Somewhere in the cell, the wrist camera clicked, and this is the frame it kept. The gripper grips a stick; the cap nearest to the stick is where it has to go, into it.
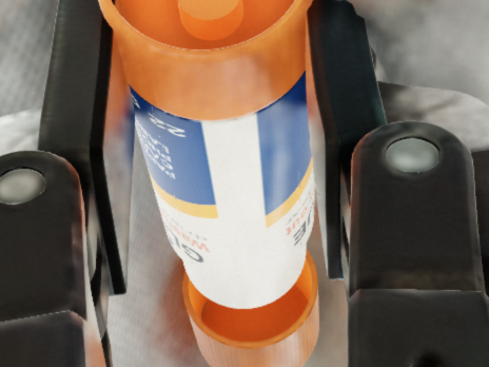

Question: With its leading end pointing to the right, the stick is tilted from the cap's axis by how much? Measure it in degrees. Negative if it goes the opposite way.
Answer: -1

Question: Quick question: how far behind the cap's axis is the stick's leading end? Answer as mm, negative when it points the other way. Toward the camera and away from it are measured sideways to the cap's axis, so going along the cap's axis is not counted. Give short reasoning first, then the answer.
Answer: Leading end at x=244, y=249, cap at x=250, y=282
Gap along the axis ≈ 12.7 mm
Pushed straight in, it lands at x=248, y=275
Its miss has a component of 7.4 px away from the viewer
Scale that way ≈ 4.69 px/mm
Offset = 7.4 / 4.69 = 1.6 mm
=> +1.6

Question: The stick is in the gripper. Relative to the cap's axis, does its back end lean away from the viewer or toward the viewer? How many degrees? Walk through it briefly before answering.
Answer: Leading end at x=244, y=249
50 mm back along its center line: x=228, y=135
If it were straight, that would be at x=221, y=114
The difference has a component of 21.8 px toward the viewer
At about 5.6 px/mm, that's 21.8 / 5.6 = 3.9 mm
Its back end leans asin(3.9 / 50) = 4° that way, so its leading end points away from the viewer
=> 4° toward
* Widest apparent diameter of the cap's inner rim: 124 px
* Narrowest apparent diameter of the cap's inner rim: 114 px
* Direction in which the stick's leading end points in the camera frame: [0.05, 0.45, 0.89]
